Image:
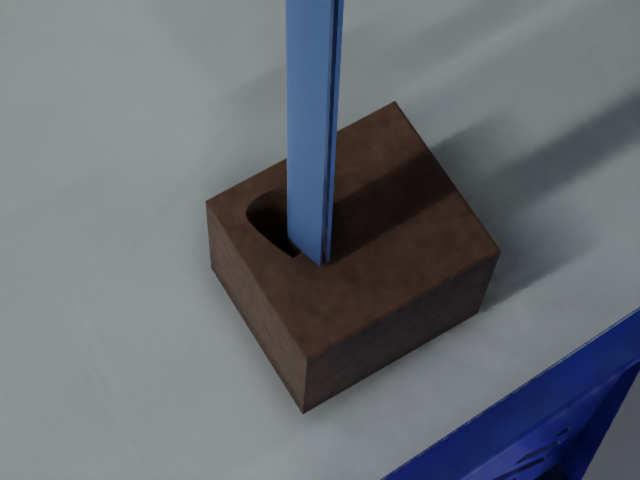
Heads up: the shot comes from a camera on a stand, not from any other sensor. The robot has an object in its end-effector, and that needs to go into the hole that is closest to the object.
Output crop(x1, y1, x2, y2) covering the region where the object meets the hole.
crop(160, 110, 410, 360)
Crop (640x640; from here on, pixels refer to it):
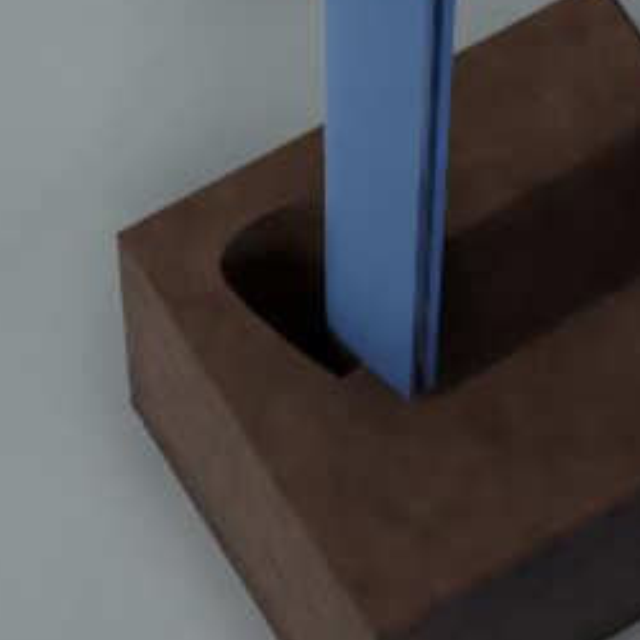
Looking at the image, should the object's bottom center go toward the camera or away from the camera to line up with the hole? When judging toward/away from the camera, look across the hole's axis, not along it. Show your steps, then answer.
Bottom at (385, 338), hole at (310, 291)
Gap along the axis ≈ 2.6 mm
Pushed straight in, it lands at (384, 349)
Its miss has a component of 54.6 px toward the camera
Scale that way ≈ 9.91 px/mm
Offset = 54.6 / 9.91 = 5.5 mm
Answer: Away
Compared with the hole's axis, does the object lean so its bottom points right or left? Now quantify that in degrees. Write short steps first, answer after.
Bottom at (385, 338)
50 mm back along its center line: (392, 82)
If it were straight, that would be at (403, 88)
The difference has a component of 12.0 px left
At about 12.58 px/mm, that's 12.0 / 12.58 = 1.0 mm
Its upper end leans asin(1.0 / 50) = 1° that way, so its bottom points right
Answer: 1° right
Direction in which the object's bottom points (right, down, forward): [-0.02, 0.41, 0.91]
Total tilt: 1°
